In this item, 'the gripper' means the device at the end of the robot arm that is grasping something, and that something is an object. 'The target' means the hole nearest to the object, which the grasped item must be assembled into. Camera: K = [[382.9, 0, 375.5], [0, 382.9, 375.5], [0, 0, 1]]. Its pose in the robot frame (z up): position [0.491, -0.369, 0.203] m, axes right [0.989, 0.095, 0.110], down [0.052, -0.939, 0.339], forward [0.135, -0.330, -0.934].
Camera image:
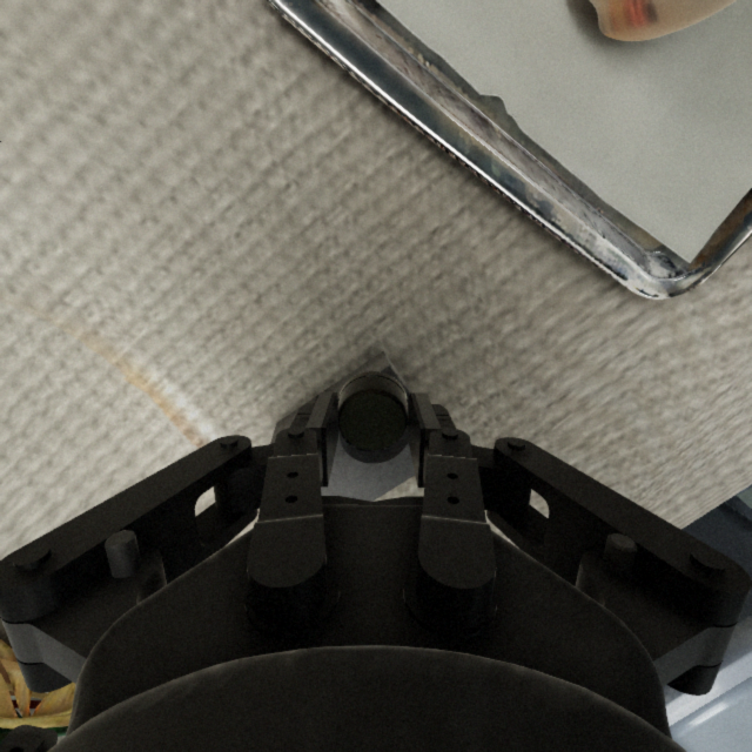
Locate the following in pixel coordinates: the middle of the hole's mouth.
(375, 432)
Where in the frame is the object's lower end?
(373, 401)
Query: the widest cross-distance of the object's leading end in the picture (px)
68 px
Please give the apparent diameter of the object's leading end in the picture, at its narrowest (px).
59 px
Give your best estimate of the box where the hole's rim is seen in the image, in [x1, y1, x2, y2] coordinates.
[339, 399, 410, 463]
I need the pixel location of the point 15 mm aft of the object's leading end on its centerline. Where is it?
(372, 418)
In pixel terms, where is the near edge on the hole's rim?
(367, 400)
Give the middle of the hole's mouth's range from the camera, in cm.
19.2 cm
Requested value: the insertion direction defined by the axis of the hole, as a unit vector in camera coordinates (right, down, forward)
[-0.11, -0.34, 0.93]
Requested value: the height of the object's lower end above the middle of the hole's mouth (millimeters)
5 mm
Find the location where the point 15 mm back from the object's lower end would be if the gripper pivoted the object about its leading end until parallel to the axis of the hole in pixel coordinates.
(376, 415)
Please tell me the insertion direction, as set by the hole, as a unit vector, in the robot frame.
[0.00, 0.00, -1.00]
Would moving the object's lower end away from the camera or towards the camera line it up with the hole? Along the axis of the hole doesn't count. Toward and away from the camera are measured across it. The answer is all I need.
away
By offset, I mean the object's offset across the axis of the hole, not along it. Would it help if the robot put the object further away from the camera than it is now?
Yes
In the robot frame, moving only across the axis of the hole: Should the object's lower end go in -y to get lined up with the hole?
yes
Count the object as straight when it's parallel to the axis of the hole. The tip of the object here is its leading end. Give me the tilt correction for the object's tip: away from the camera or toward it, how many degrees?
Away from the camera, 4.0°
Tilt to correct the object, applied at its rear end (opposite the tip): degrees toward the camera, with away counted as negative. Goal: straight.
4.0°
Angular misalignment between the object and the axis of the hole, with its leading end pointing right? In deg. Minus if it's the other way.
7.6
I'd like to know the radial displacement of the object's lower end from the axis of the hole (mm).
19 mm
